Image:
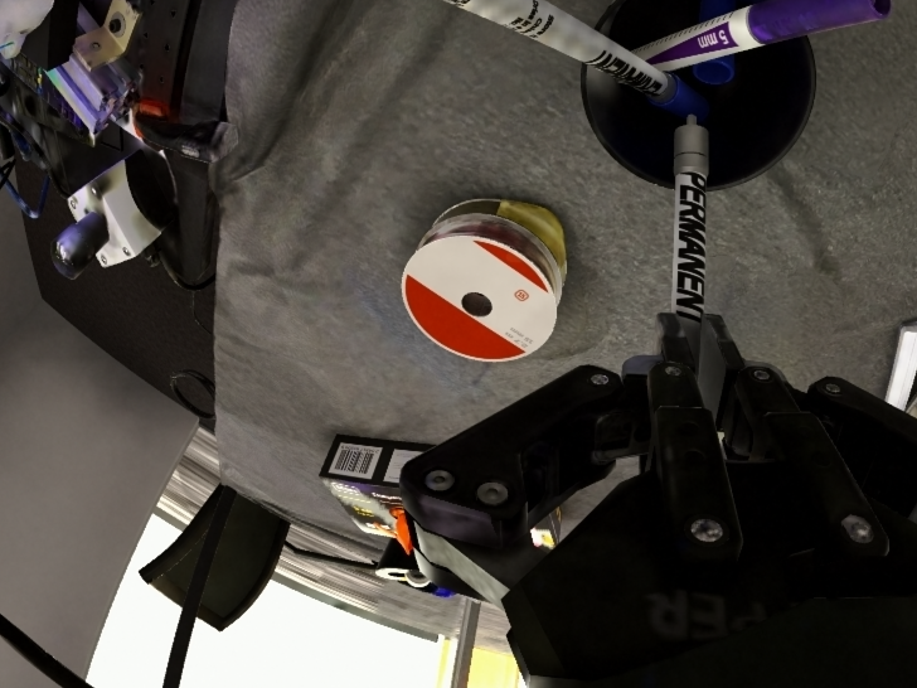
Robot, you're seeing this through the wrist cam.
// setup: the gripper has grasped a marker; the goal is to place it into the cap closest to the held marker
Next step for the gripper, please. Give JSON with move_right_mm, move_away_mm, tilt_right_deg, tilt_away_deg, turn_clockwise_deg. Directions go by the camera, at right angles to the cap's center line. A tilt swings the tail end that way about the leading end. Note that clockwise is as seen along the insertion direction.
{"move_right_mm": 7.0, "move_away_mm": 0.8, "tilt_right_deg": -5, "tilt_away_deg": -2, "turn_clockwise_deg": 0}
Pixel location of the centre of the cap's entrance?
(713, 72)
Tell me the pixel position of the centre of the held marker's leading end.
(691, 115)
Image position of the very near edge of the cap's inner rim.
(714, 62)
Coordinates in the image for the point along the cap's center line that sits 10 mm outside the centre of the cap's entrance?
(711, 92)
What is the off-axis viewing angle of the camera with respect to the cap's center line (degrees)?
53.3
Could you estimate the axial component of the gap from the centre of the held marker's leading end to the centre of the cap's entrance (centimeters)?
2.2
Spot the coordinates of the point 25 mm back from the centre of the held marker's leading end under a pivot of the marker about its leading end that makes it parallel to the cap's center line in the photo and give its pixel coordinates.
(685, 172)
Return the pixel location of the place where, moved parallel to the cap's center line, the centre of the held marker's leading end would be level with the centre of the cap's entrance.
(696, 69)
